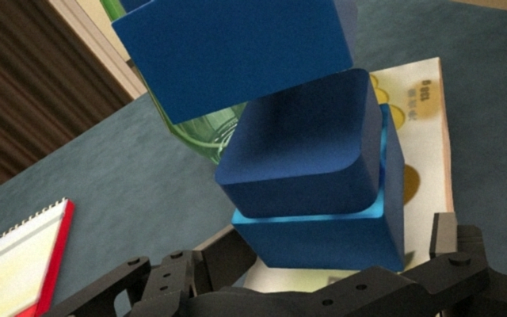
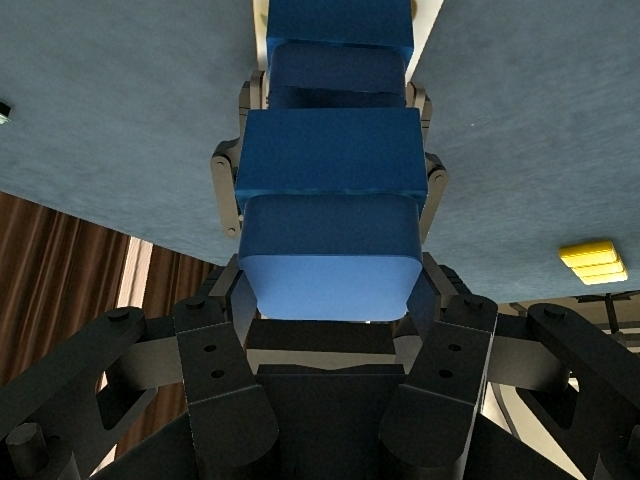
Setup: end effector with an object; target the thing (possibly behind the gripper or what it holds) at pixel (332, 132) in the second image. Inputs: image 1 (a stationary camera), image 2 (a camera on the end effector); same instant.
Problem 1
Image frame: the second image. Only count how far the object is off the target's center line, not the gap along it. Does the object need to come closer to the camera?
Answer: No.
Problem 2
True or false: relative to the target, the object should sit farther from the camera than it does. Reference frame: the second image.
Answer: True
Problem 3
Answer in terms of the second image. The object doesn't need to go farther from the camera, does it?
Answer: Yes, it does.
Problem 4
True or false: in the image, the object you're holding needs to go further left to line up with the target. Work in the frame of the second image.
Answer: True
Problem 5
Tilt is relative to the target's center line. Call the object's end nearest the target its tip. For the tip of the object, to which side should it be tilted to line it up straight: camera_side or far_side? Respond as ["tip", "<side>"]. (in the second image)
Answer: ["tip", "camera_side"]
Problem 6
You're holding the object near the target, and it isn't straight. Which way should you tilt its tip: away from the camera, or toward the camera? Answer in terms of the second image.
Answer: toward
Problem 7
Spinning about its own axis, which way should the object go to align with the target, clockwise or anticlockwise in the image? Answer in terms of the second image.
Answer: It should go clockwise.
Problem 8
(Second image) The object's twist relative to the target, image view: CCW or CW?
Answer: CCW
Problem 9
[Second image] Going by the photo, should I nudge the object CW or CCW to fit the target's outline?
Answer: Nudge it 6° CW.
